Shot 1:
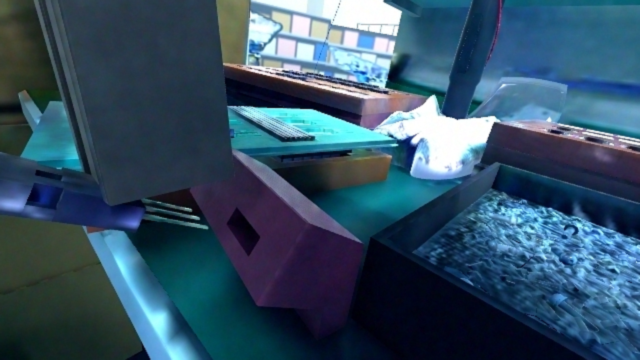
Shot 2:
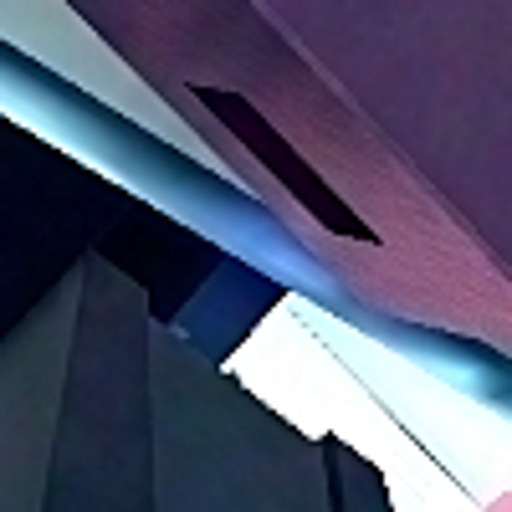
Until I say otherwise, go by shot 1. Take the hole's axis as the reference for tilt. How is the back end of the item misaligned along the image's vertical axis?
Tilted down
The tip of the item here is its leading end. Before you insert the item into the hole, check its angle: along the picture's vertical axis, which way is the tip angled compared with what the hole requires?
Up
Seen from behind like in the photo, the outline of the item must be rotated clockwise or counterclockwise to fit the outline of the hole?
clockwise
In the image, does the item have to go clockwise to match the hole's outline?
Yes.
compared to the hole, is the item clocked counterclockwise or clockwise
counterclockwise
